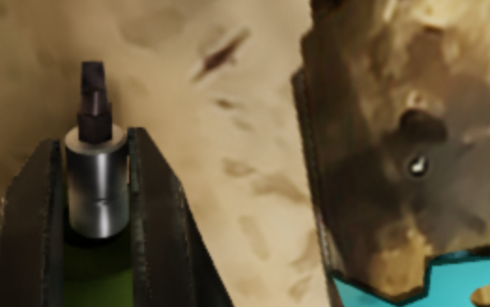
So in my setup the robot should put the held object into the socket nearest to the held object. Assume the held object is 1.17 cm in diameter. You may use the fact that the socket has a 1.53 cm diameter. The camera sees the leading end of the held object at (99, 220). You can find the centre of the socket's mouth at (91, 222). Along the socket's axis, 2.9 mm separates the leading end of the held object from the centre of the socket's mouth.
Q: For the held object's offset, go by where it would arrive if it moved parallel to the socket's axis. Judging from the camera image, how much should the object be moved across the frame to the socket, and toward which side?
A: 1.7 mm toward the left
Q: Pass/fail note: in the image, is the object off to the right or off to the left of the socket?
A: Off to the right
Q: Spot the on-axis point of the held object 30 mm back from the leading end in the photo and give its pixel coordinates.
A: (93, 86)
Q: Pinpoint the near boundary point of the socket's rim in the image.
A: (92, 248)
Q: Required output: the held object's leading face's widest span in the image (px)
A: 59 px
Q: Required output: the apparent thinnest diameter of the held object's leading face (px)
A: 37 px
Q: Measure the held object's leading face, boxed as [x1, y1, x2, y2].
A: [70, 202, 128, 240]
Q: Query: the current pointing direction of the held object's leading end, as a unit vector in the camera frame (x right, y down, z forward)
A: [0.02, 0.93, 0.35]
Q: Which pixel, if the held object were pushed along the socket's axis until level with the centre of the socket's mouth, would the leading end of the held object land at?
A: (100, 232)
